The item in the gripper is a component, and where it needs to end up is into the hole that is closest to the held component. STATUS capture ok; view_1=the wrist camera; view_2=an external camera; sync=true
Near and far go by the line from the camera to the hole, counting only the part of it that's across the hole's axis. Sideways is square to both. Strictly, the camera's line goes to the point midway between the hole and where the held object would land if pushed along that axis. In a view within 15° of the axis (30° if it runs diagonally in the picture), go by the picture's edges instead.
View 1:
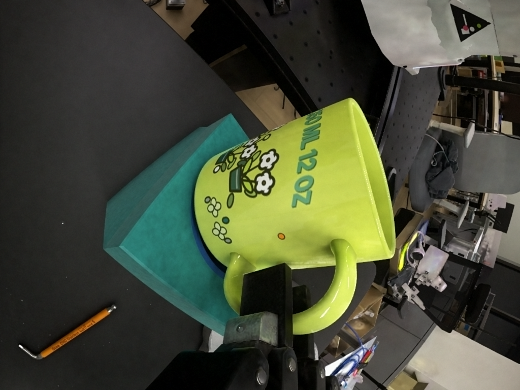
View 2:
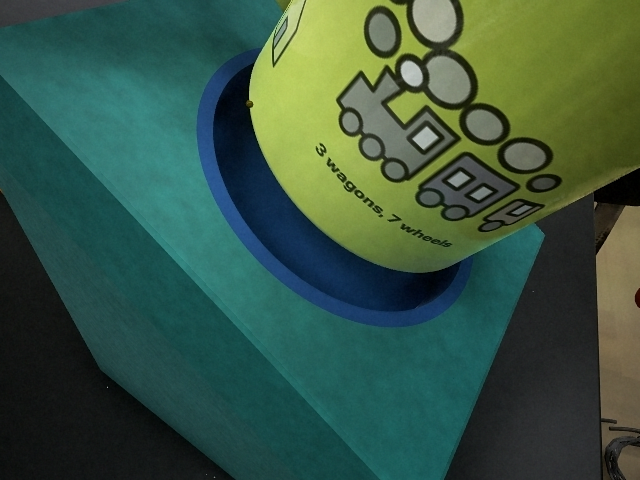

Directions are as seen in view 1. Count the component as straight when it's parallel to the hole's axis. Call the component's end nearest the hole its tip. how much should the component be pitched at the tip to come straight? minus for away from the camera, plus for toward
-2°
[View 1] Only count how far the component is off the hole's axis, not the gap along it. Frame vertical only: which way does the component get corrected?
Toward the bottom
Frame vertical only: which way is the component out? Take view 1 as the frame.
Toward the top
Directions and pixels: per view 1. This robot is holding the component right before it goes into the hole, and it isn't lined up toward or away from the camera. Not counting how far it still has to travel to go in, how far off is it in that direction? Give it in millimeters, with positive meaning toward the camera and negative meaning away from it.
+7.4 mm
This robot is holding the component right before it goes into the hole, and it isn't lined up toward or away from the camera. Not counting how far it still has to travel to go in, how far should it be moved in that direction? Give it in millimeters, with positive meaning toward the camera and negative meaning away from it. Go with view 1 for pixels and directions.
-7.4 mm
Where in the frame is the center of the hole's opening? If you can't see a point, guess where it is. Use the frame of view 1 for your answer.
[243, 219]
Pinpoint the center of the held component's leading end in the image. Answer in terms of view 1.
[239, 211]
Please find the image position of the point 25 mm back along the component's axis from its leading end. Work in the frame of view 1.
[269, 203]
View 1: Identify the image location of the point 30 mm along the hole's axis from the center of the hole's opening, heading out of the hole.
[277, 212]
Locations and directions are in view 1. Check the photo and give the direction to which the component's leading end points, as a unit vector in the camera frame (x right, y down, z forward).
[-0.80, 0.23, 0.55]
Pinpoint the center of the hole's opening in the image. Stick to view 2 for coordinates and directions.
[354, 171]
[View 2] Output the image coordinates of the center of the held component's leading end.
[374, 145]
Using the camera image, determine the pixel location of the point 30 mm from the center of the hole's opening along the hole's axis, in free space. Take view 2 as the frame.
[422, 105]
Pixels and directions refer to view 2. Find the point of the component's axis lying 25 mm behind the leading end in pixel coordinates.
[432, 91]
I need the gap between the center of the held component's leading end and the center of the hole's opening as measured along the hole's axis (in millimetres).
4.7 mm
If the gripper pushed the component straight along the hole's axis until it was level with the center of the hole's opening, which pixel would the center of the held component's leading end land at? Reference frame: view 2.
[365, 154]
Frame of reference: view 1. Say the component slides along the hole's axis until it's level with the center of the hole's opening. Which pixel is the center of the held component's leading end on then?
[234, 212]
